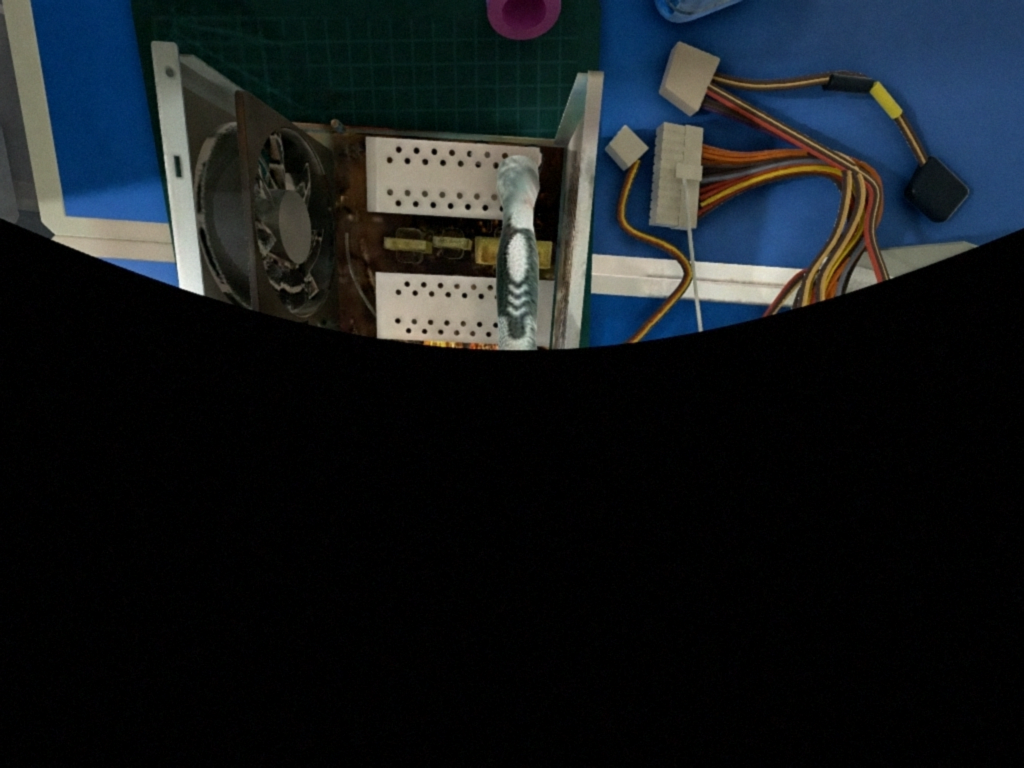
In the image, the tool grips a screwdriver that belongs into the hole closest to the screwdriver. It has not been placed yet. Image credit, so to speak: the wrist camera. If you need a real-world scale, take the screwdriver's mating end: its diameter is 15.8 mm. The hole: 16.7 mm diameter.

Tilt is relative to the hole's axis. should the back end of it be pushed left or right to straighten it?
right
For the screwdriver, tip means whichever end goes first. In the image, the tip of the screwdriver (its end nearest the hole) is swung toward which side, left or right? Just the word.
right
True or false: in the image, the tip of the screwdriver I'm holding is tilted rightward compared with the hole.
True
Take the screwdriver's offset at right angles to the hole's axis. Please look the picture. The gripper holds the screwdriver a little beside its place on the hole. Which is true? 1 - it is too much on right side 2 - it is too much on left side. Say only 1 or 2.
2
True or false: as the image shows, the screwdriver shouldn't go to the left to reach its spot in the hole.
True
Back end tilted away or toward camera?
toward
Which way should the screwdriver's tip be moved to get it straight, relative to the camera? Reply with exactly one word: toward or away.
toward
